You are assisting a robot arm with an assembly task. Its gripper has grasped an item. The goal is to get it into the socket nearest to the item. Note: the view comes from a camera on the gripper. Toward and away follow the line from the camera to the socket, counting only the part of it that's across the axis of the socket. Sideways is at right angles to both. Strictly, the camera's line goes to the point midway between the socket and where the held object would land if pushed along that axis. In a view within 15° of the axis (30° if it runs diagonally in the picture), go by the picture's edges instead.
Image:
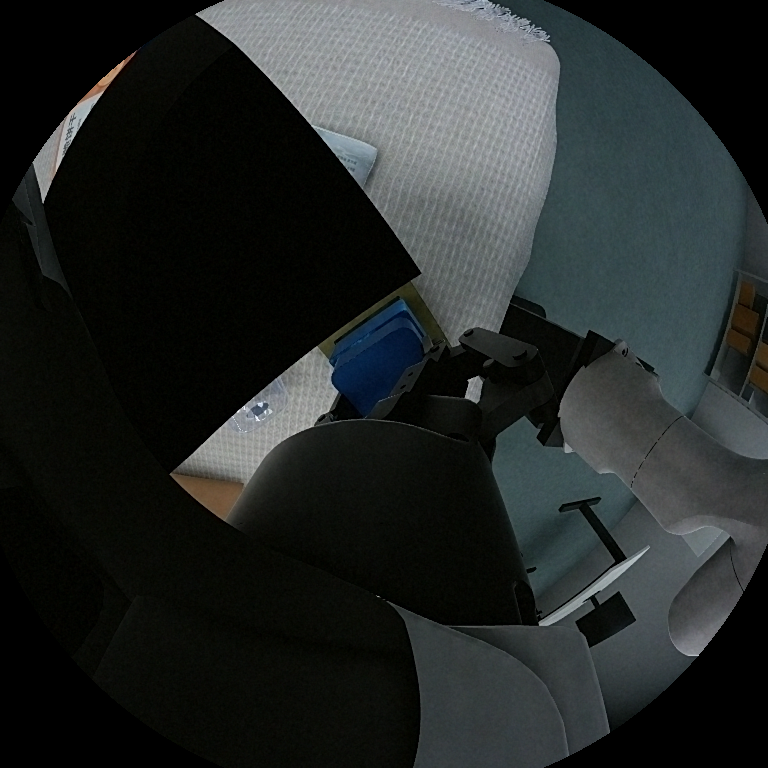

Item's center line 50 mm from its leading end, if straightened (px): [404, 380]
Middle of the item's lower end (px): [391, 352]
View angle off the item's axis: 22 deg
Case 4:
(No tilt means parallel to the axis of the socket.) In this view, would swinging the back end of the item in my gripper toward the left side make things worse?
Yes
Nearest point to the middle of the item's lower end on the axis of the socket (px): [389, 353]
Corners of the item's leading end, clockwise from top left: [335, 343], [402, 298], [444, 361], [381, 400]
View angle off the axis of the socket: 22 deg
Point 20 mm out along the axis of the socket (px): [391, 357]
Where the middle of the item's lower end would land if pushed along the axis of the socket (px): [388, 348]
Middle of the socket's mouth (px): [387, 348]
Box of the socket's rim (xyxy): [333, 295, 438, 395]
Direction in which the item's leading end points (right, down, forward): [0.00, -0.47, 0.88]
